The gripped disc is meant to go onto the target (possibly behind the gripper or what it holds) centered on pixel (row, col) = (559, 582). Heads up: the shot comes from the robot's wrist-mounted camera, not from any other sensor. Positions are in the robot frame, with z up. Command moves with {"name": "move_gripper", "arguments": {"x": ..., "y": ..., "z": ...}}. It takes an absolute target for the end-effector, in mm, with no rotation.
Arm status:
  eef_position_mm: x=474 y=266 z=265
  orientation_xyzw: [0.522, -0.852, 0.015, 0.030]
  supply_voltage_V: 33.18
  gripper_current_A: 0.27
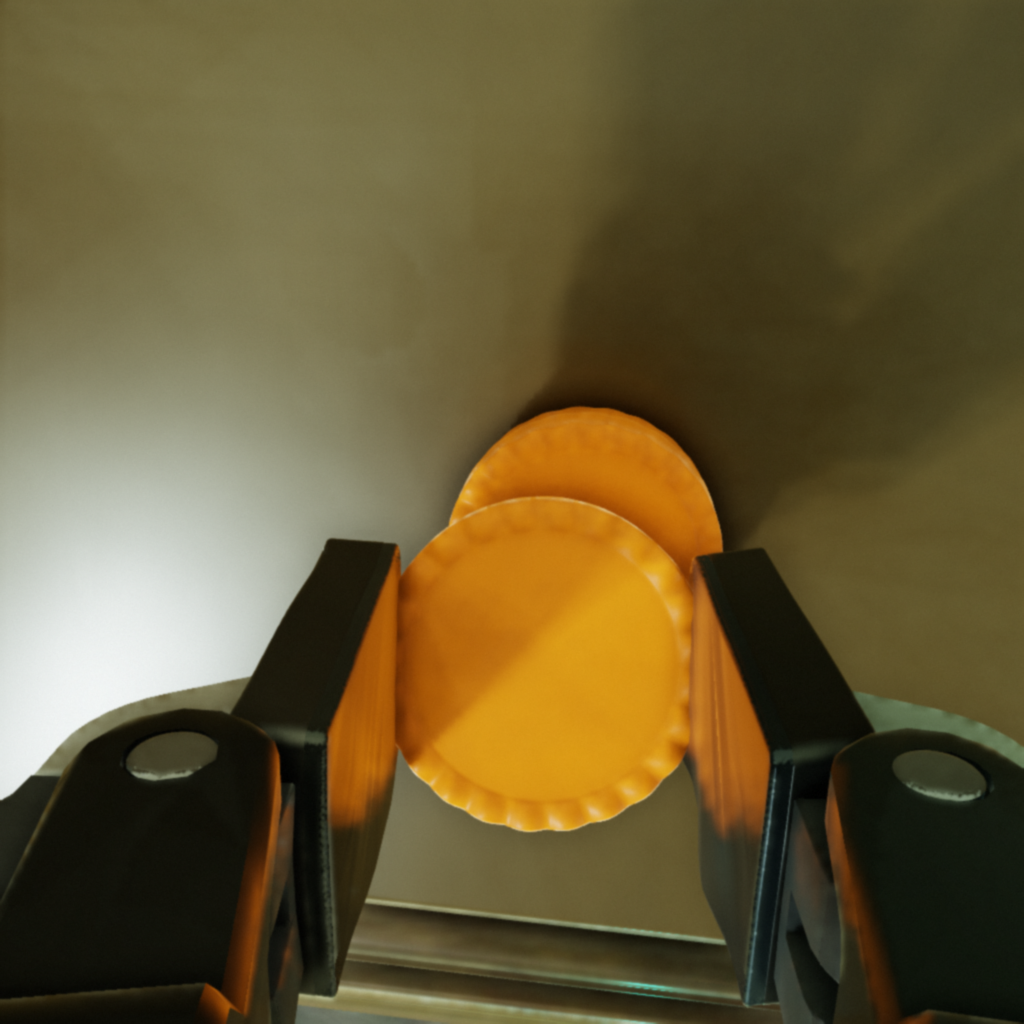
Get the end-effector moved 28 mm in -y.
{"name": "move_gripper", "arguments": {"x": 474, "y": 238, "z": 265}}
